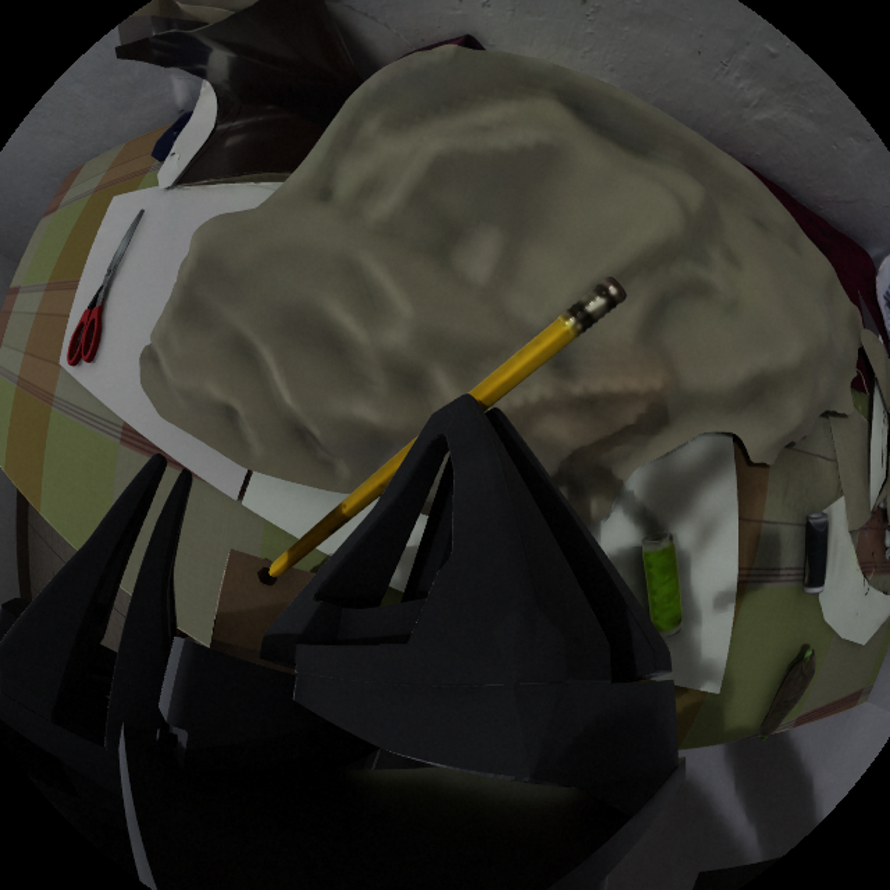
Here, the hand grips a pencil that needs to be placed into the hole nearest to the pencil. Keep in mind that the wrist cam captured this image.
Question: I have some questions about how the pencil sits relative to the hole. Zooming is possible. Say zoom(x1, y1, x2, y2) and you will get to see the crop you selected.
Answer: zoom(210, 510, 350, 650)
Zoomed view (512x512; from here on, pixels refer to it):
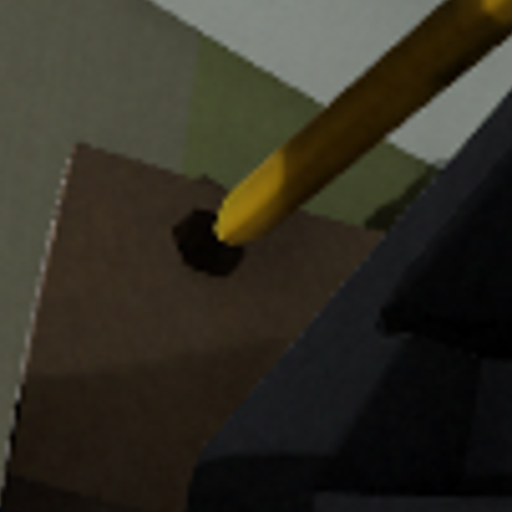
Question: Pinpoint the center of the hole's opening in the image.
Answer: (210, 242)
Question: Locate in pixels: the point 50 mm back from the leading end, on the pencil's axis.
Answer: (415, 69)
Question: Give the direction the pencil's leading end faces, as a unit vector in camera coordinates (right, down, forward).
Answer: [-0.72, 0.58, 0.40]
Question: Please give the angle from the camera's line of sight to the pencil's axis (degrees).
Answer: 33°
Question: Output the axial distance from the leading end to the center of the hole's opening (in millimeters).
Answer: 6.9 mm
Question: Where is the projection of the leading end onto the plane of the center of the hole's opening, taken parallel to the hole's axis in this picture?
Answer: (214, 259)
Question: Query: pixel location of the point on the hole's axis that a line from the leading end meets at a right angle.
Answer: (221, 215)
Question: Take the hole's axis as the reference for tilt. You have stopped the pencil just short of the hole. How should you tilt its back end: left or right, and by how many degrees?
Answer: Left, 13°
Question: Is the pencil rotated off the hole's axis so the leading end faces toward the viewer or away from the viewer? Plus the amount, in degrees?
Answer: away, 5°
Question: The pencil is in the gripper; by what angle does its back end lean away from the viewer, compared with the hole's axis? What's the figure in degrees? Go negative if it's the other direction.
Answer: -5
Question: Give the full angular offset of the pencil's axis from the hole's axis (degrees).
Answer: 14°
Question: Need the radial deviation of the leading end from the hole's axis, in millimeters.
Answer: 2.8 mm
